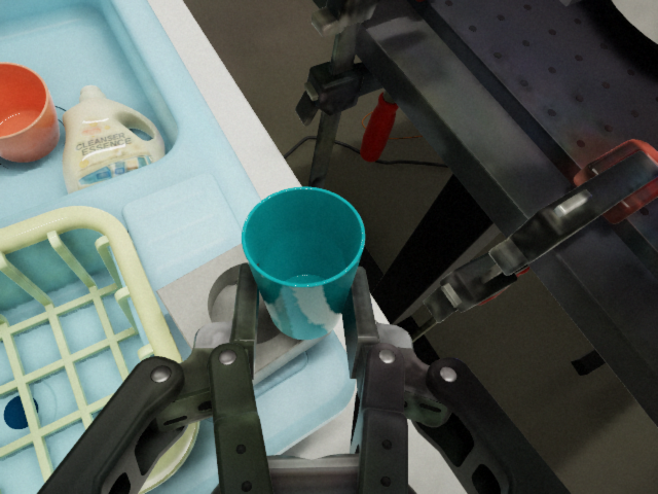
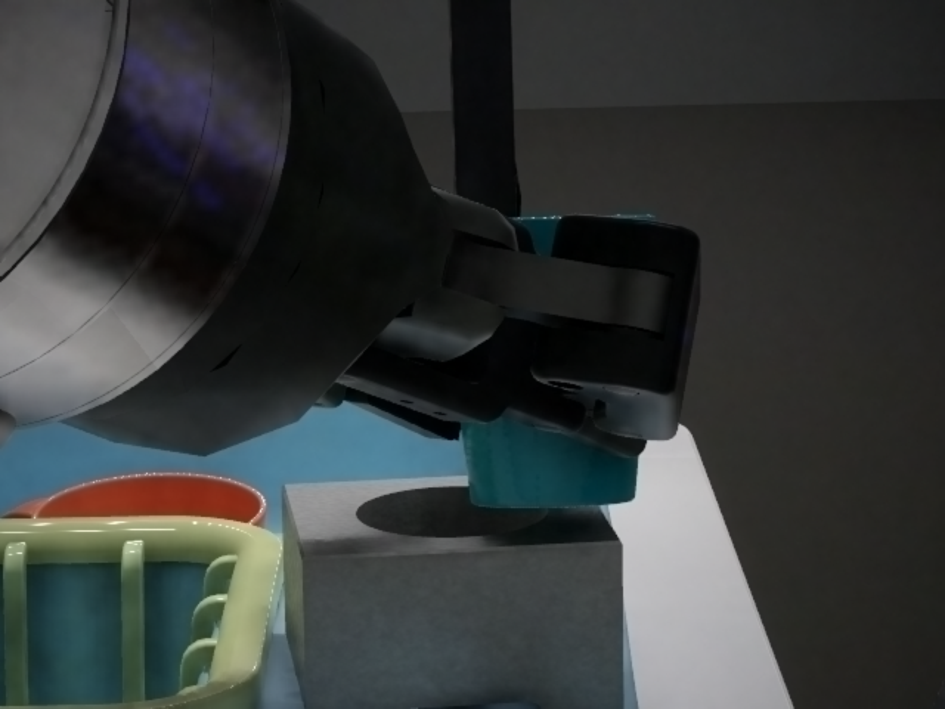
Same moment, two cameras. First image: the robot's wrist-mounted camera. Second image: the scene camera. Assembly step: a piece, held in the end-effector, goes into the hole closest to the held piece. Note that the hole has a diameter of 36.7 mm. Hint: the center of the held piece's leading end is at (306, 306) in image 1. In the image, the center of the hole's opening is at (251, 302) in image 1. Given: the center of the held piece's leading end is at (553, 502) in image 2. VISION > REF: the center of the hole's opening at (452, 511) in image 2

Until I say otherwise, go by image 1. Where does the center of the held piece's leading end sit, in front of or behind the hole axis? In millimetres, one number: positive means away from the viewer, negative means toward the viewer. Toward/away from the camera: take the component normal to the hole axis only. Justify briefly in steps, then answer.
Image 1: lower end at (306, 306), hole at (251, 302)
Image 2: lower end at (553, 502), hole at (452, 511)
Let g be the gap along the axis, d the offset away from image 1's camera, and s the offset to the right in image 1
s ≈ 23.4 mm
In image 1 it looks -3.7 mm out along the axis: 0.3 g + 0.94 d - 0.18 s = -3.7
In image 2 it looks 1.3 mm out along the axis: 0.96 g + 0.22 d - 0.15 s = 1.3
Solving: g = 5.3 mm, d = -1.1 mm
Final answer: -1.1
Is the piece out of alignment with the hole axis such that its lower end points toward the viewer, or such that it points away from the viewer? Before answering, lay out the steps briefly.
Lower end at (306, 306)
50 mm back along its center line: (303, 238)
If it were straight, that would be at (319, 261)
The difference has a component of 22.7 px away from the viewer
At about 2.75 px/mm, that's 22.7 / 2.75 = 8.3 mm
Its top leans asin(8.3 / 50) = 10° that way, so its lower end points toward the viewer
Final answer: Toward
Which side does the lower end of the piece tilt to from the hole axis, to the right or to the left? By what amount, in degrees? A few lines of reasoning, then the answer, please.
Lower end at (306, 306)
50 mm back along its center line: (303, 238)
If it were straight, that would be at (319, 261)
The difference has a component of 17.8 px to the left
At about 3.02 px/mm, that's 17.8 / 3.02 = 5.9 mm
Its top leans asin(5.9 / 50) = 7° that way, so its lower end points to the right
Final answer: 7° right
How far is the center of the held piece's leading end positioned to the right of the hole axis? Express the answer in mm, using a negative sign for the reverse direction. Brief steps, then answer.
Lower end at (306, 306), hole at (251, 302)
Gap along the axis ≈ 5.1 mm
Pushed straight in, it lands at (305, 310)
Its miss has a component of 54.5 px to the right
Scale that way ≈ 2.33 px/mm
Offset = 54.5 / 2.33 = 23.4 mm
Final answer: 23.4
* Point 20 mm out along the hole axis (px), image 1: (250, 286)
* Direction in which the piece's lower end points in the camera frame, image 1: [-0.02, 0.56, 0.83]
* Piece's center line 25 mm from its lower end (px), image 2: (549, 368)
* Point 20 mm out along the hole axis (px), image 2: (450, 409)
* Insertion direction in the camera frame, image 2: [0.02, 0.97, 0.23]
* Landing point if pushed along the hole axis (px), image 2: (553, 529)
